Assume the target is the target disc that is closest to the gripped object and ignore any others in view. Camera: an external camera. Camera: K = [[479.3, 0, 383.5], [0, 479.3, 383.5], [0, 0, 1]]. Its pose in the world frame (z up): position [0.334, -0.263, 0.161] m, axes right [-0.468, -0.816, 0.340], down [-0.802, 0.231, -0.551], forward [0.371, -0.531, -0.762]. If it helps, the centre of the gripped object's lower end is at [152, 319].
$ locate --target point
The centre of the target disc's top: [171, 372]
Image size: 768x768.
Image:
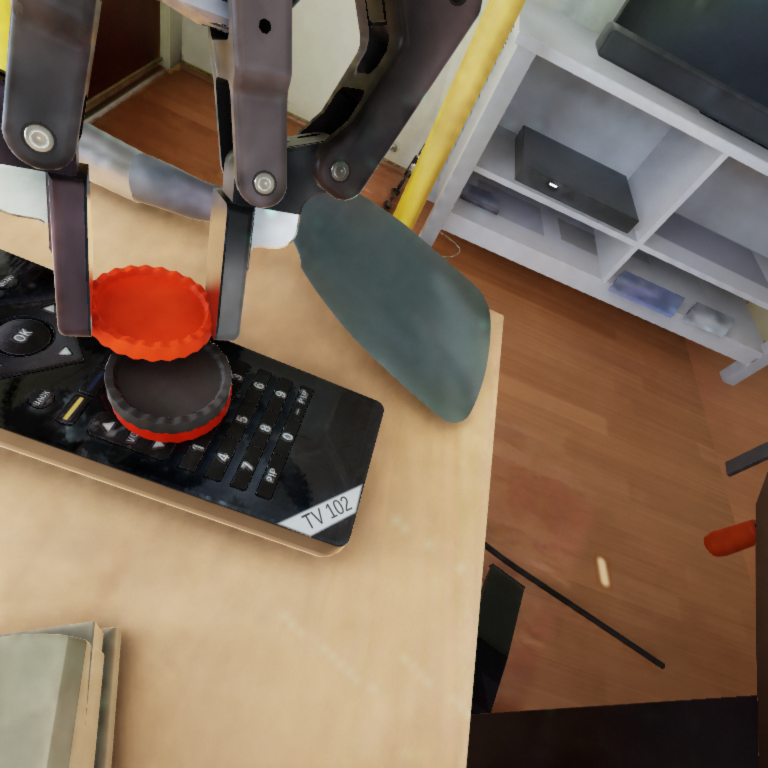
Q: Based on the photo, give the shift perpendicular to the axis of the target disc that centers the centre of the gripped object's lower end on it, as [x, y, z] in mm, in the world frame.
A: [-15.8, -0.5, 0.0]
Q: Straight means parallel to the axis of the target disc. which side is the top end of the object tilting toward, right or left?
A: right
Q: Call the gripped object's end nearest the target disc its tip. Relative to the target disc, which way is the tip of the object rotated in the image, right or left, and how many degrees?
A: Left, 4 degrees
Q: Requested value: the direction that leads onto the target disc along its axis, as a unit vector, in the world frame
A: [0.00, 0.00, -1.00]
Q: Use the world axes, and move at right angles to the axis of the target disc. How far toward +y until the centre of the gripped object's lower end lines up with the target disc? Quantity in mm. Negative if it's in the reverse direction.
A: -0.5
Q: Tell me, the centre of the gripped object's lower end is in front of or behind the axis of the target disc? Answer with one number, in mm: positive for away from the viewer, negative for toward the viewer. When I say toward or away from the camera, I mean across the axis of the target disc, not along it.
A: +15.1
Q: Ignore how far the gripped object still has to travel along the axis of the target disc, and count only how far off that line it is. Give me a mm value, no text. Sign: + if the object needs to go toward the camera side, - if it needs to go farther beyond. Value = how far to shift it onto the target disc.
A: 15.1
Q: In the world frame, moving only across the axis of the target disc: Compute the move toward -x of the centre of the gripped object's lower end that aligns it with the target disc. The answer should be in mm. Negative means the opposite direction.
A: +15.8
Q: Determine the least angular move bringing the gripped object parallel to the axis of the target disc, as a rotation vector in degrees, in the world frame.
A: [-5, -4, 0]
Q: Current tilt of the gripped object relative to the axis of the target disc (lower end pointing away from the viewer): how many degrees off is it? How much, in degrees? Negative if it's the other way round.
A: -5
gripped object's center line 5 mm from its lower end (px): [153, 306]
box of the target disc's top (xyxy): [104, 327, 232, 423]
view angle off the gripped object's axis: 45 deg
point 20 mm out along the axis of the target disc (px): [171, 327]
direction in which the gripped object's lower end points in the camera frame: [-0.38, 0.62, 0.68]
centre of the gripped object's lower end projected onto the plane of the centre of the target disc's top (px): [152, 330]
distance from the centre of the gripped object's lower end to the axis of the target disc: 15.8 mm
